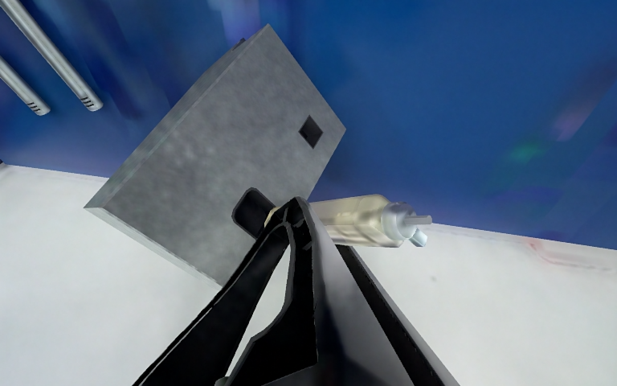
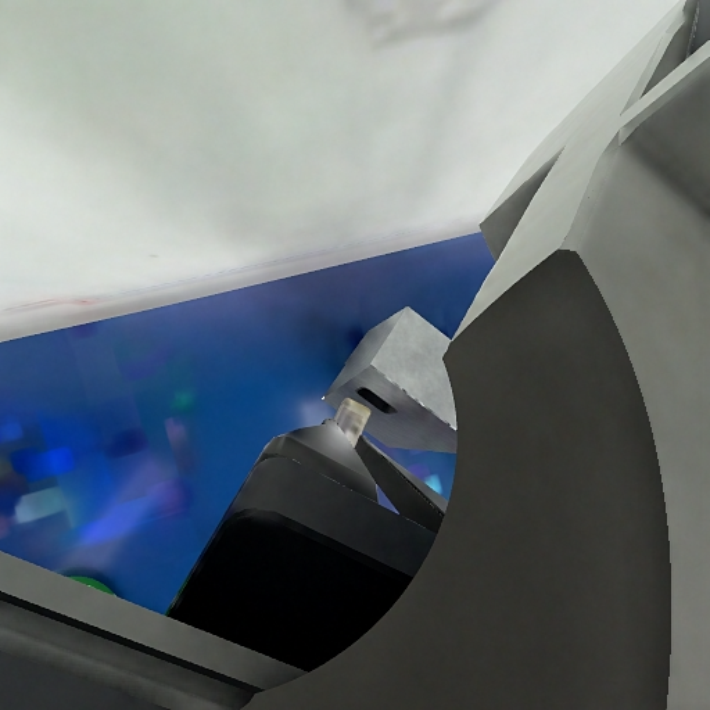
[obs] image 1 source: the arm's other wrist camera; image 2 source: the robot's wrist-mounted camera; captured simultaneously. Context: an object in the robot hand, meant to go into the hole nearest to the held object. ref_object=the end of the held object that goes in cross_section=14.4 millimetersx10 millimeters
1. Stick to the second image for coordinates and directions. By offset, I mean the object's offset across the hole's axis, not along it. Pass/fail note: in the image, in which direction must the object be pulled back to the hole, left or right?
Right

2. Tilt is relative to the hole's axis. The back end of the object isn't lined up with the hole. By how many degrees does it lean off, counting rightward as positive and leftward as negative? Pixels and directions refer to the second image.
+6.6°

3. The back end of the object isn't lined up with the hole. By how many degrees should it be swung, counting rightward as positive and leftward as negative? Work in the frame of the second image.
-6.6°

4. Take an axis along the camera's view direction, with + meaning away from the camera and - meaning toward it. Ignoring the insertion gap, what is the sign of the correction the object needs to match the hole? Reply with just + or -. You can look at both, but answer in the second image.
+

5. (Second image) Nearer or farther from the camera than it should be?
nearer
